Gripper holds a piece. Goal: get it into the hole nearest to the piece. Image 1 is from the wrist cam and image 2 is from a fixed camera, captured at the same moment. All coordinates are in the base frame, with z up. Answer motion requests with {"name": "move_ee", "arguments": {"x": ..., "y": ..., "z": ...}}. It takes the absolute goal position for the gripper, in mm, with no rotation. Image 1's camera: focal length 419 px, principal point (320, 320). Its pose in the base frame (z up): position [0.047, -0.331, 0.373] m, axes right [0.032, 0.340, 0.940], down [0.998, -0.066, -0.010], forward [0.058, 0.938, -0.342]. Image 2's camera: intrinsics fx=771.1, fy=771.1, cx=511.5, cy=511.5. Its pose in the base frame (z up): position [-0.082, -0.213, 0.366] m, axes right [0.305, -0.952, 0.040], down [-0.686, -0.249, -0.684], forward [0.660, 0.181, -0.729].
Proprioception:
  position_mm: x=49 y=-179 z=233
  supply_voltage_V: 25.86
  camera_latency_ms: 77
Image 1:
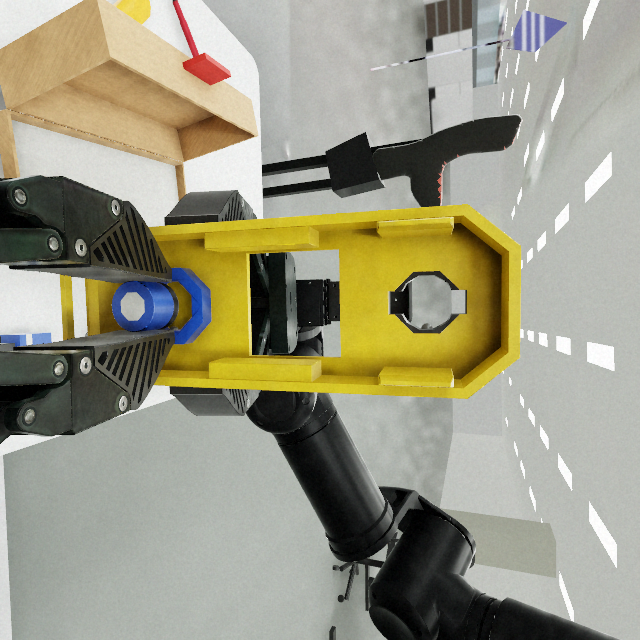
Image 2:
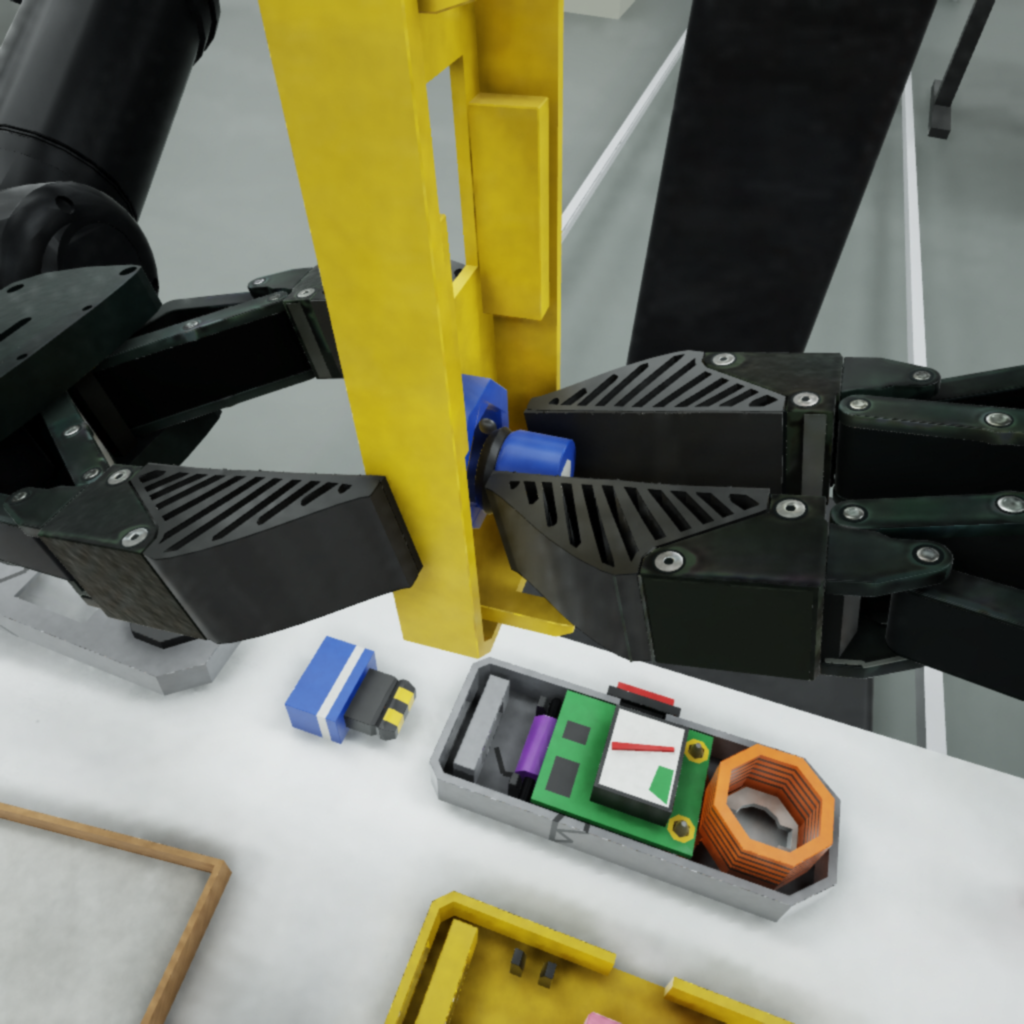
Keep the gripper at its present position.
{"name": "move_ee", "arguments": {"x": 49, "y": -179, "z": 233}}
